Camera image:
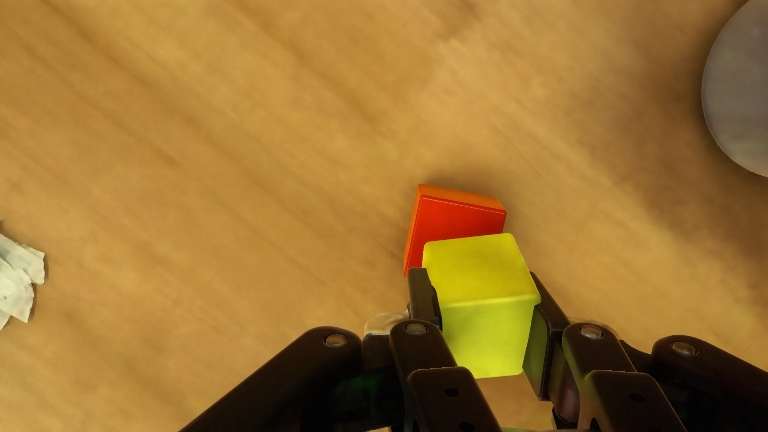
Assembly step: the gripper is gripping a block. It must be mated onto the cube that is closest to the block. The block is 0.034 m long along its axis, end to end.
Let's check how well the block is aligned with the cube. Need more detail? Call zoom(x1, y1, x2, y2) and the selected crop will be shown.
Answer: zoom(340, 160, 550, 370)
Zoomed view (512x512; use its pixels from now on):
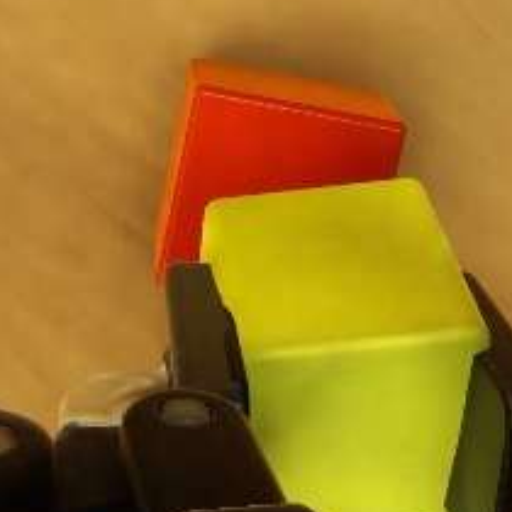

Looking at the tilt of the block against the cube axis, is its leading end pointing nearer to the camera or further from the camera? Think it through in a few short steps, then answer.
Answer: If it were straight, the block would be seen about 19° from end-on
It's seen about 35° from end-on
Its tail end leans 35 - 19 = 16° further from the camera, so its leading end points nearer to the camera
So: Nearer

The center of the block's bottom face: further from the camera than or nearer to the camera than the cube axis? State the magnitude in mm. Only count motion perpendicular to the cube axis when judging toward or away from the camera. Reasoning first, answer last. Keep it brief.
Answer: Leading end at (301, 275), cube at (280, 207)
Gap along the axis ≈ 22.2 mm
Pushed straight on, it lands at (285, 229)
Its miss has a component of 22.3 px further from the camera
Scale that way ≈ 6.3 px/mm
Offset = 22.3 / 6.3 = 3.5 mm
So: Further, 3.5 mm
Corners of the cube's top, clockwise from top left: (194, 85), (410, 124), (363, 326), (154, 288)
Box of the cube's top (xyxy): [154, 85, 410, 326]
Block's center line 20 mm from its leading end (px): (324, 366)
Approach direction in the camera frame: [0.04, -0.21, 0.98]
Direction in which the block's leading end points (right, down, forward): [-0.01, -0.47, 0.88]
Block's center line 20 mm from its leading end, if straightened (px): (318, 326)
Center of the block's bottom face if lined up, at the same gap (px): (295, 250)
